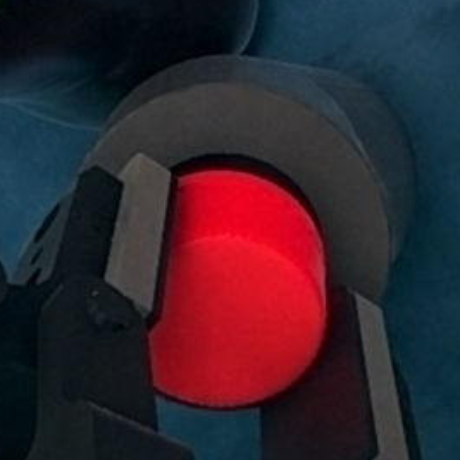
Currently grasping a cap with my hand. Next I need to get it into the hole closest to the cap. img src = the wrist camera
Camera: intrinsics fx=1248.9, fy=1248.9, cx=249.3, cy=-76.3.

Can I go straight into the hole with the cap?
No. Tilt the cap's back end 15.9° nearer to the camera, pivoting on its leading end. Move the cap 1.7 mm further from the camera. Then slide it straight in.
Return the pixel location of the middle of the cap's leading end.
(222, 258)
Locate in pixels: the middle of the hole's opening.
(225, 249)
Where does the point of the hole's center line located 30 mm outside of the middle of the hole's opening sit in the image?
(223, 312)
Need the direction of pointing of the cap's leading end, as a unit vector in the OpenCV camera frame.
[0.02, -0.31, 0.95]
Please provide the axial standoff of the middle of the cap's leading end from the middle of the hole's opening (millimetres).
10.9
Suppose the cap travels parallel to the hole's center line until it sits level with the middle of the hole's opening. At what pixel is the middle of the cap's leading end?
(223, 238)
